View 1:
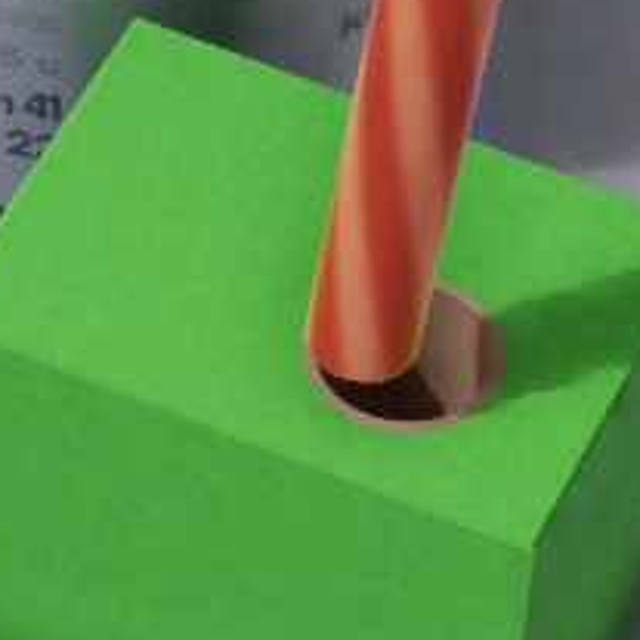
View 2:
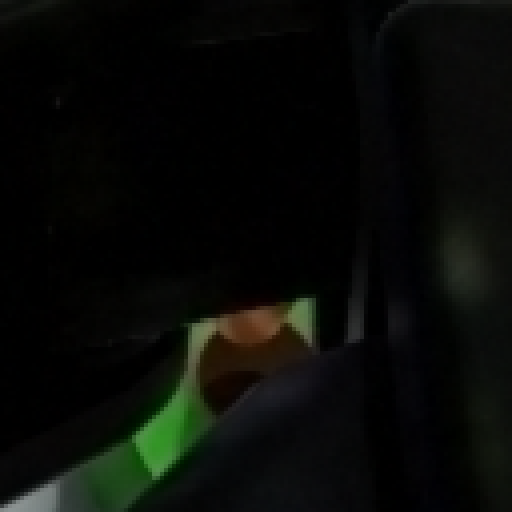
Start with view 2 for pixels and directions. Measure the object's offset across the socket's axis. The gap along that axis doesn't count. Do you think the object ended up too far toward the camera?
No
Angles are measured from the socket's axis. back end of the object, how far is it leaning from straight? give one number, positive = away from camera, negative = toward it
-9°
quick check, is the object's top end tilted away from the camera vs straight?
no
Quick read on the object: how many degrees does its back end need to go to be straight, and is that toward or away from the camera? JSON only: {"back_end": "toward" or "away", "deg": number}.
{"back_end": "away", "deg": 9}
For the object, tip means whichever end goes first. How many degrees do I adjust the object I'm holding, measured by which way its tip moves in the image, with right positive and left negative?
4°
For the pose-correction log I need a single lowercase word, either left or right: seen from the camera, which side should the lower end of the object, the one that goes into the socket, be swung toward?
right
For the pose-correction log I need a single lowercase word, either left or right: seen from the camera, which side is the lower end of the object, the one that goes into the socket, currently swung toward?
left
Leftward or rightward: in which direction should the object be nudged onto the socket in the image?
Rightward
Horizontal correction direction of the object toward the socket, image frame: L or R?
R
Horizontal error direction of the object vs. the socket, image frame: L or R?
L
